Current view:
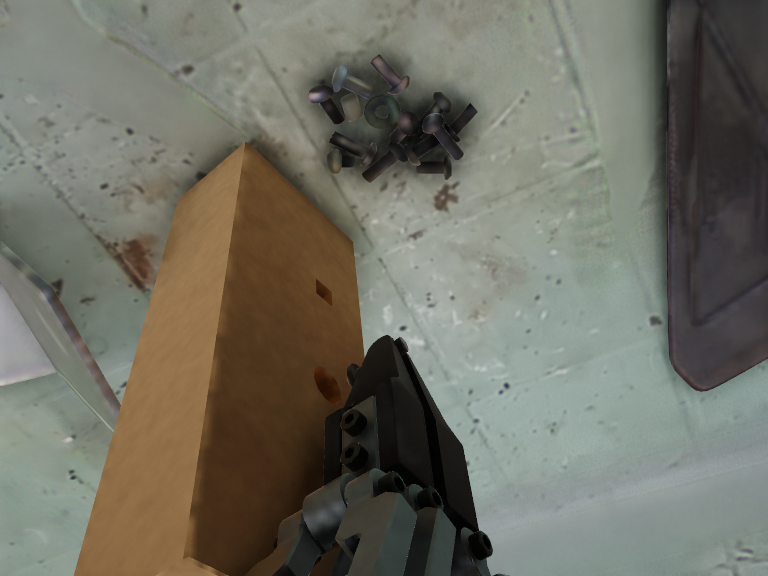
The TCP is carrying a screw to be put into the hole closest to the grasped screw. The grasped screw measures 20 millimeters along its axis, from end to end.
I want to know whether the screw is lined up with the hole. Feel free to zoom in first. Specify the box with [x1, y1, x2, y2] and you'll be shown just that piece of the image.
[280, 310, 410, 440]
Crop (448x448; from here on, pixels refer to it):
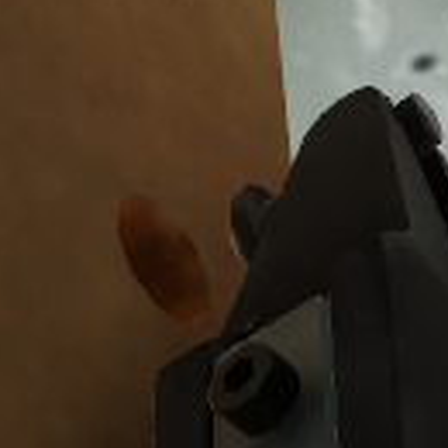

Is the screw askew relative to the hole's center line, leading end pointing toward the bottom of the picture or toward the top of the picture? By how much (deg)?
0°

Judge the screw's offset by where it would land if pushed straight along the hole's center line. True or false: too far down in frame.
True

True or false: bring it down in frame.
False

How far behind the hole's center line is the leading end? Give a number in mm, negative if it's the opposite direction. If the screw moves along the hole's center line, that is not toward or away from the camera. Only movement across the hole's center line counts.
4.1
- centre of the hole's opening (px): x=164, y=258
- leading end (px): x=250, y=249
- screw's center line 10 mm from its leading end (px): x=343, y=189
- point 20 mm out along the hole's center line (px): x=352, y=135
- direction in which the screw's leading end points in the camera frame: [-0.78, 0.53, 0.33]
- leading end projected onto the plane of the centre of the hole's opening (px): x=204, y=279
